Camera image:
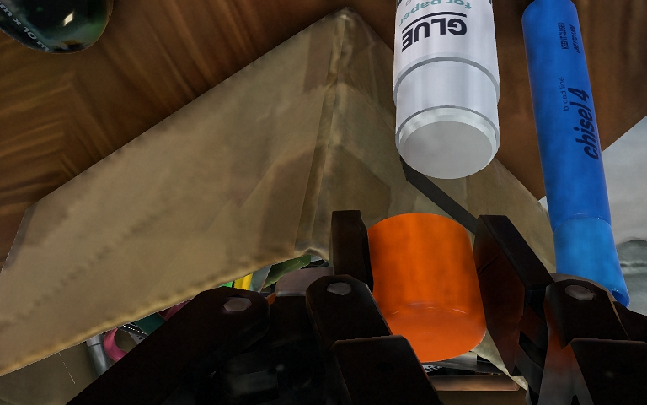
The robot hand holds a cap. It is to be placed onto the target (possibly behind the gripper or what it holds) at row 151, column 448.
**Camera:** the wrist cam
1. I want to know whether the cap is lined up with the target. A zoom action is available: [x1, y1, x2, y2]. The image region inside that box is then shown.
[260, 25, 640, 405]
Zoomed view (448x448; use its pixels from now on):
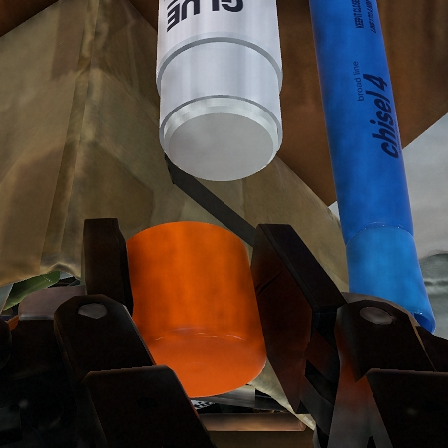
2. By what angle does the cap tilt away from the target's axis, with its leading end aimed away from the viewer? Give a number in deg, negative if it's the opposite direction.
1
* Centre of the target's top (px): (221, 149)
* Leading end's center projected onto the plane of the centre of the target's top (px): (182, 204)
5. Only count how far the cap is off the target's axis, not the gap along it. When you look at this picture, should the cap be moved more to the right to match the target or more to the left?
right
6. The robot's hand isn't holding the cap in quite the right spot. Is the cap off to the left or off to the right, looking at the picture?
It's off to the left.
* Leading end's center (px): (181, 260)
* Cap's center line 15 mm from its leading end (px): (187, 322)
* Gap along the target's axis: 14.8 mm
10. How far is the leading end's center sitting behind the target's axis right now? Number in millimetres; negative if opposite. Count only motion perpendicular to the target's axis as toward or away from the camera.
18.2
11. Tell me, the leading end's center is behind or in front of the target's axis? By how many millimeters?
Behind, 18.2 mm
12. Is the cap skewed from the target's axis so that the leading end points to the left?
Yes
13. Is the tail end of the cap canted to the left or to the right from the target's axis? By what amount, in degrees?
Right, 6°
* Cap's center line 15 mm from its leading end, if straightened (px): (179, 323)
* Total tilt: 6°
